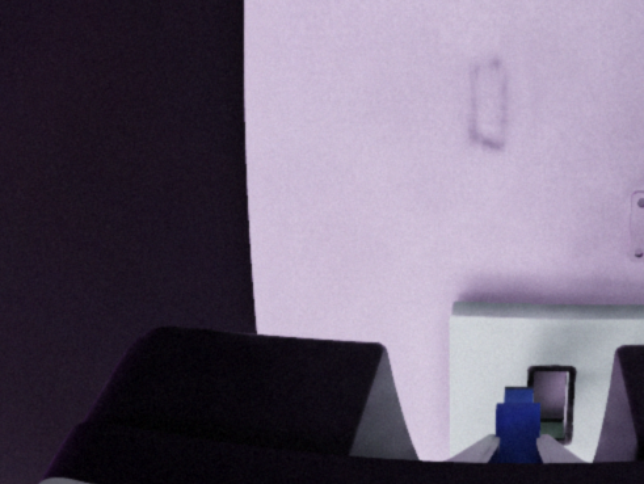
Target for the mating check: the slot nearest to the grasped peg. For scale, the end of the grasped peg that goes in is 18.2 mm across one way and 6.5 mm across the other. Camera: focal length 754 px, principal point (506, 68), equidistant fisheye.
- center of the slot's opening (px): (549, 406)
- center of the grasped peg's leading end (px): (519, 418)
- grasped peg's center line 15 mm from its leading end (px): (518, 457)
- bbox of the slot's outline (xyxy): [530, 370, 569, 440]
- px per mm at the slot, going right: 4.1
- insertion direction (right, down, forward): [0.02, -0.09, 1.00]
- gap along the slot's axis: 9.7 mm
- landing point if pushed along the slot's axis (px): (519, 397)

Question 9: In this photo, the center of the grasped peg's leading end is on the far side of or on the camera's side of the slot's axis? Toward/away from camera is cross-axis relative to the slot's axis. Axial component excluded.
camera's side

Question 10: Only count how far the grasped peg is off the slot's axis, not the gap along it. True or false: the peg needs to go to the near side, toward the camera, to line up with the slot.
False

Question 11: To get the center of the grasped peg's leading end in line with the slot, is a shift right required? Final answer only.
yes

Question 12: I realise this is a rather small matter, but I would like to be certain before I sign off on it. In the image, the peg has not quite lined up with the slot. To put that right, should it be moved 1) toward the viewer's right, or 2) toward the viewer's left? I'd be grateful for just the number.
1

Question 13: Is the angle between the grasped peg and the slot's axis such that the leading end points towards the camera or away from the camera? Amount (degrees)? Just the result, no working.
towards, 4°

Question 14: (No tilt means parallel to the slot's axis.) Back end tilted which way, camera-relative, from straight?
Away from the camera.

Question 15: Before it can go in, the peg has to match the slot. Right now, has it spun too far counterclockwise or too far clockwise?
counterclockwise

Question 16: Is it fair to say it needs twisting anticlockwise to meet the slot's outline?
No
